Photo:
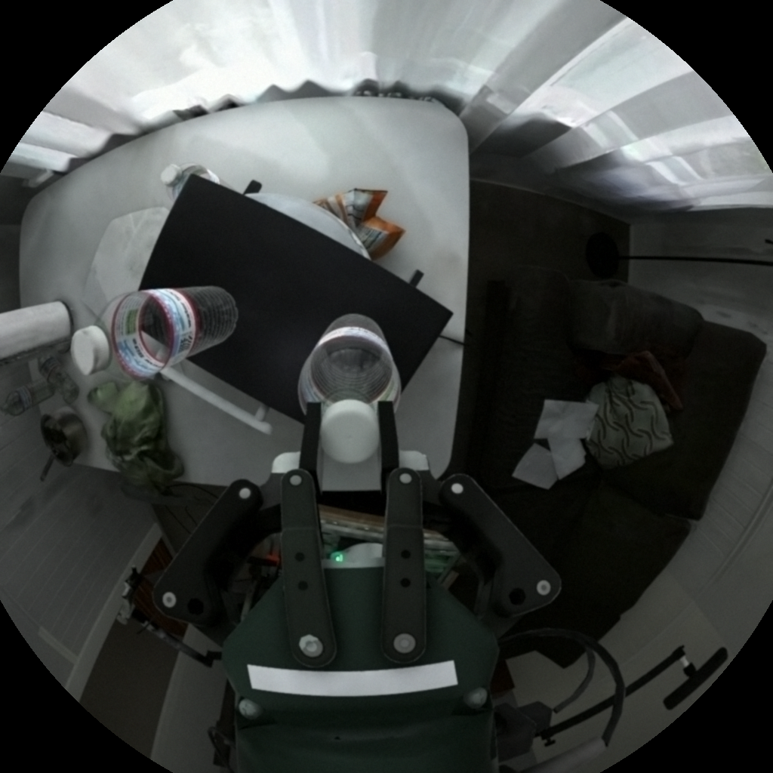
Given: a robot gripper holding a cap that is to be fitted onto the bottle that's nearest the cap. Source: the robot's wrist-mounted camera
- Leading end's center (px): [350, 427]
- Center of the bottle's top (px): [346, 414]
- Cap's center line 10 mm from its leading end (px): [349, 437]
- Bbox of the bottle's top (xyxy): [318, 388, 375, 439]
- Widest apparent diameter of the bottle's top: 57 px
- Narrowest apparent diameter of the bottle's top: 51 px
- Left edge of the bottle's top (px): [318, 412]
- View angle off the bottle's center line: 25°
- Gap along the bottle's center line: 10.3 mm
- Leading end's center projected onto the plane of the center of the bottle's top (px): [350, 418]
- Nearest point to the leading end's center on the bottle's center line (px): [346, 424]
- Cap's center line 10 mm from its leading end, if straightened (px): [349, 437]
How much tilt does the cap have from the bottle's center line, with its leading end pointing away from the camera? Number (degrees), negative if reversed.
2
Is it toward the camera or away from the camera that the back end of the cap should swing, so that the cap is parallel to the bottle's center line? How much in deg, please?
2° away
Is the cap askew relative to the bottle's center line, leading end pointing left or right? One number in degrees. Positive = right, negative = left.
0
